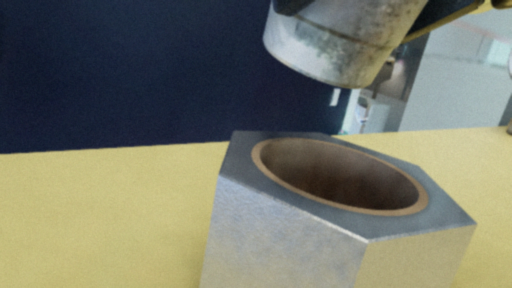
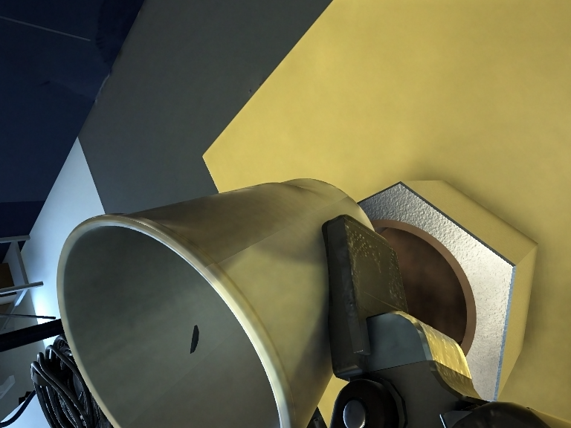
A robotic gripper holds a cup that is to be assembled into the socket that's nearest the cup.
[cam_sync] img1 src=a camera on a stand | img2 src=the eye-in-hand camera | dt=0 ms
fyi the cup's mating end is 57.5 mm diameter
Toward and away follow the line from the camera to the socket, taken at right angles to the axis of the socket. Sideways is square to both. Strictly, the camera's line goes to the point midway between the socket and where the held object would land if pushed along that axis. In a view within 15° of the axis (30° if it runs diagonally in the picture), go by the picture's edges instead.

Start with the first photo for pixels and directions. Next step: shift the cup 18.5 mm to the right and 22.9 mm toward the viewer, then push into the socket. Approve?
No. Swing the cup's tail end 10.7° to the left and 9.9° away from the viewer, pivoting on its leading end. Then make that move, and push it straight in.
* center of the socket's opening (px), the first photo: [336, 168]
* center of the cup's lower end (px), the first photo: [315, 62]
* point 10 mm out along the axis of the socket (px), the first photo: [343, 144]
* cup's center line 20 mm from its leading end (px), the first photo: [335, 15]
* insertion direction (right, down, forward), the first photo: [-0.18, 0.93, 0.32]
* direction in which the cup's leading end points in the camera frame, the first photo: [-0.32, 0.81, 0.50]
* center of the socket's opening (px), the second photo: [388, 301]
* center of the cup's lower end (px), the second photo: [314, 245]
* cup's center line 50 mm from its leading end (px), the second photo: [222, 317]
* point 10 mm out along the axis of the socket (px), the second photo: [377, 307]
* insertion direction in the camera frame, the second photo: [0.64, -0.07, 0.76]
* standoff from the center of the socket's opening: 35.6 mm
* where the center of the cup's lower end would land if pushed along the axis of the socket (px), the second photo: [363, 233]
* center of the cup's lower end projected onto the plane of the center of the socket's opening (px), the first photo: [296, 141]
